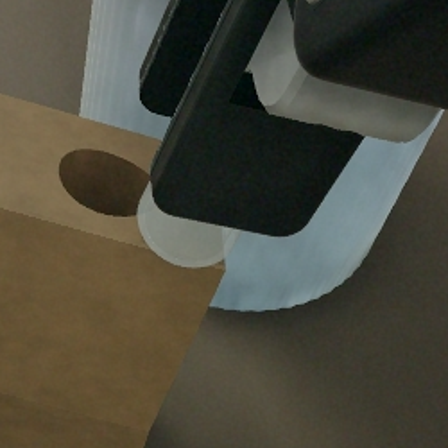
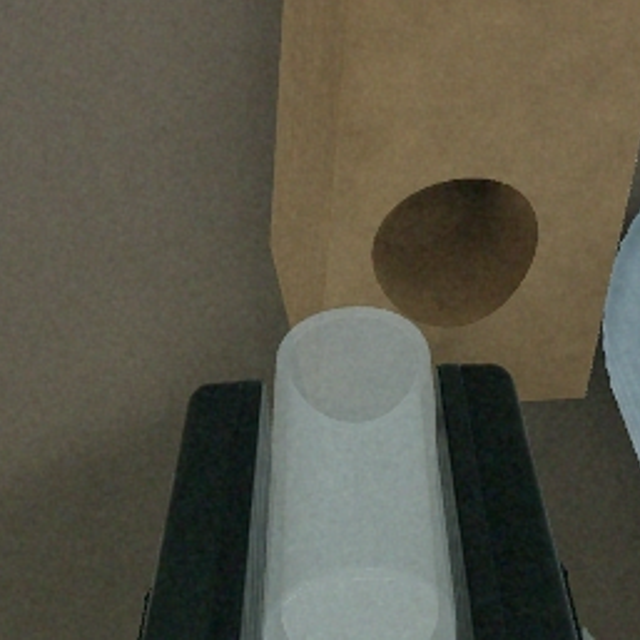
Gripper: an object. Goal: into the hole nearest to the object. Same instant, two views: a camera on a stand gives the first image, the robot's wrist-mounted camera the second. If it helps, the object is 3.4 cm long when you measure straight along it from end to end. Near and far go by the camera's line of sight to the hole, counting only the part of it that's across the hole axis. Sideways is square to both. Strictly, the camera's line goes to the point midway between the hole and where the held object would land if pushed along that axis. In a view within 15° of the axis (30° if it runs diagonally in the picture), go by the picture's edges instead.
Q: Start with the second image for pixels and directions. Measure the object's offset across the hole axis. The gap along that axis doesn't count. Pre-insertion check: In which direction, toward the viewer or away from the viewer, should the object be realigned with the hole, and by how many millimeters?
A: Toward the viewer, 6.2 mm
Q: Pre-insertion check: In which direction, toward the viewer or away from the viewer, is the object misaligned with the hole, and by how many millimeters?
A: Away from the viewer, 6.2 mm
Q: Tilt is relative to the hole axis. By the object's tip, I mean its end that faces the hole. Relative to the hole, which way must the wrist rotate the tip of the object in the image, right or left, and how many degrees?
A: Left, 9 degrees
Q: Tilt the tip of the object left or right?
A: Left
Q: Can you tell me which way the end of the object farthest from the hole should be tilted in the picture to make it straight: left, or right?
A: Right
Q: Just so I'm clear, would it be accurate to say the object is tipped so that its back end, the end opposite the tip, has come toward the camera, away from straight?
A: Yes
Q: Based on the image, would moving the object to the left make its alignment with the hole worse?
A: Yes
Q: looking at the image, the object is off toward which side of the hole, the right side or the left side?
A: the left side
